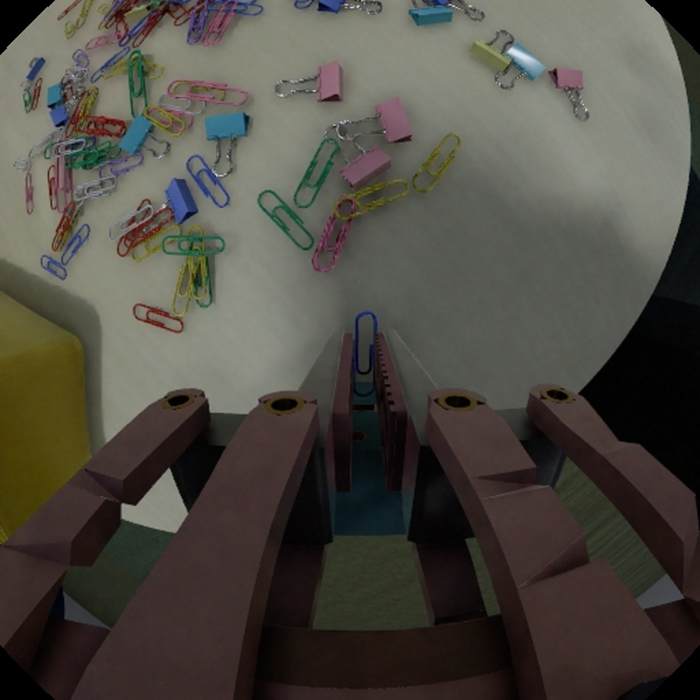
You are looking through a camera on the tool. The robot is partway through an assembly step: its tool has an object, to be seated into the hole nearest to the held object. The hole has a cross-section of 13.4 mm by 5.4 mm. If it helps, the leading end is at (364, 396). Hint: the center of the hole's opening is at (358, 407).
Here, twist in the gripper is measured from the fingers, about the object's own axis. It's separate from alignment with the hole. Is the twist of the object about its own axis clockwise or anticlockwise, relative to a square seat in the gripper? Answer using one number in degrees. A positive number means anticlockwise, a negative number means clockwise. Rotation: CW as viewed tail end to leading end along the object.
8.1

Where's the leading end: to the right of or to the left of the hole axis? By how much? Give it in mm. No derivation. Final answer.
right, 2.3 mm

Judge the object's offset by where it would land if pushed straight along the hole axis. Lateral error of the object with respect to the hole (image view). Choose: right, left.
Right

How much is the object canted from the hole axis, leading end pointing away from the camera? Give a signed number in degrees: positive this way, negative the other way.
9.9

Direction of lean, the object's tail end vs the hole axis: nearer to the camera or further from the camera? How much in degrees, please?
nearer, 9.9°

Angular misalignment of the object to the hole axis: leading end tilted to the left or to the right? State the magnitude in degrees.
right, 0.4°

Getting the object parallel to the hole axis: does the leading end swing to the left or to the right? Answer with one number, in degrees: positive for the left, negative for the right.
0.4
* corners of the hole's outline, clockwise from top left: (340, 404), (375, 404), (375, 410), (340, 410)
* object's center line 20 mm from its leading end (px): (364, 348)
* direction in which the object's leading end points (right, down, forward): [0.02, 0.90, 0.44]
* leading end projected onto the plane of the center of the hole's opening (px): (364, 407)
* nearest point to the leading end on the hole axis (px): (358, 396)
